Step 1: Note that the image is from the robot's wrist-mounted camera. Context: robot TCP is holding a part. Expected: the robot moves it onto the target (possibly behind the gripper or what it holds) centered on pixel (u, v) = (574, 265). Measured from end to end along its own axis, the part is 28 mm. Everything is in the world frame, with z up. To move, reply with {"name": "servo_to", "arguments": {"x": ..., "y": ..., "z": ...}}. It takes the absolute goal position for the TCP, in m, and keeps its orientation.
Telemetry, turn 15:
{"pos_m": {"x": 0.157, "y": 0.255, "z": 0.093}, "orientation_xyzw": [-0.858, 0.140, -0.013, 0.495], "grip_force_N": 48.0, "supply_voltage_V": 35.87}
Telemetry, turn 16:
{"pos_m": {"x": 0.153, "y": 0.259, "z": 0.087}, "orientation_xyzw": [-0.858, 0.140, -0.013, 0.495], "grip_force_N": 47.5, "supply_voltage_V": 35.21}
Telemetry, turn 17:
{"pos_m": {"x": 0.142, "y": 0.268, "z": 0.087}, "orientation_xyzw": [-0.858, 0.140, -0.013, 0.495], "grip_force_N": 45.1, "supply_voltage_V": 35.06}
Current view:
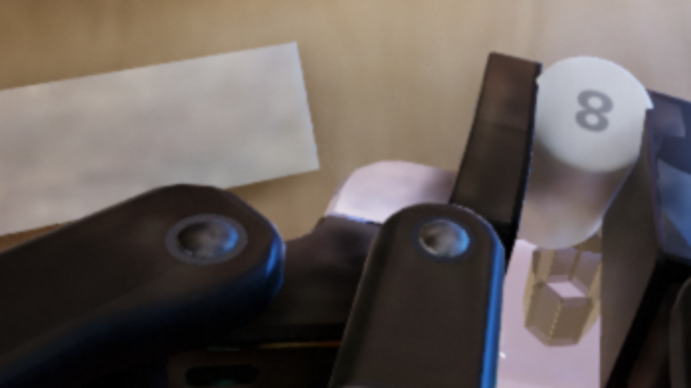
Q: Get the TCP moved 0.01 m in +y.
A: {"name": "servo_to", "arguments": {"x": 0.142, "y": 0.278, "z": 0.087}}
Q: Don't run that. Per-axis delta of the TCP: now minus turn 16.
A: {"x": -0.011, "y": 0.009, "z": 0.000}
